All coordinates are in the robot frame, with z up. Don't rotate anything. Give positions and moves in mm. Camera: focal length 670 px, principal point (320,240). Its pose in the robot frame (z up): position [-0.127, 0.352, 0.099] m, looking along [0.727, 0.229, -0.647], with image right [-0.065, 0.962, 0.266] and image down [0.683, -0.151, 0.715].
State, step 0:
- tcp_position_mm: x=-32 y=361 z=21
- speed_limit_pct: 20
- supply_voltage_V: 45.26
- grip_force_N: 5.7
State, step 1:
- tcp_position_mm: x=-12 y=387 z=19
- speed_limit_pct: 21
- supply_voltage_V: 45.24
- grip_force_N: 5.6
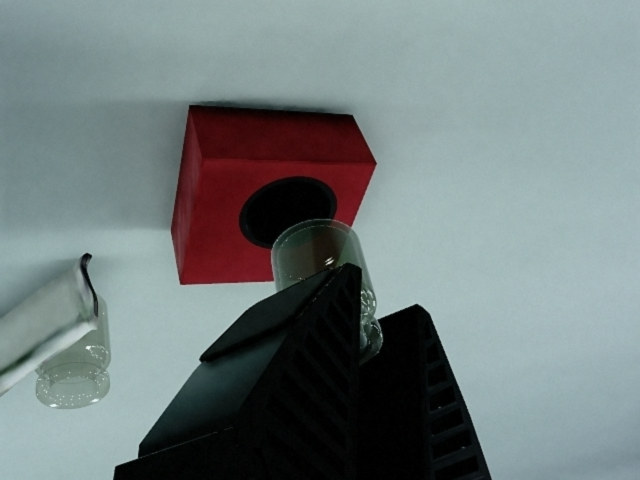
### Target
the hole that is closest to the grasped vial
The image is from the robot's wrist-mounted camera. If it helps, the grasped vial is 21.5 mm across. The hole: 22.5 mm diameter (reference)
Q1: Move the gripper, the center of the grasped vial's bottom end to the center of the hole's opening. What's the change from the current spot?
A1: x=3 y=-2 z=-16

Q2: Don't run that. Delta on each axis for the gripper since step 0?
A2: x=20 y=26 z=-2

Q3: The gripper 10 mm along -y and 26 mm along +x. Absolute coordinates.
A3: x=14 y=377 z=19
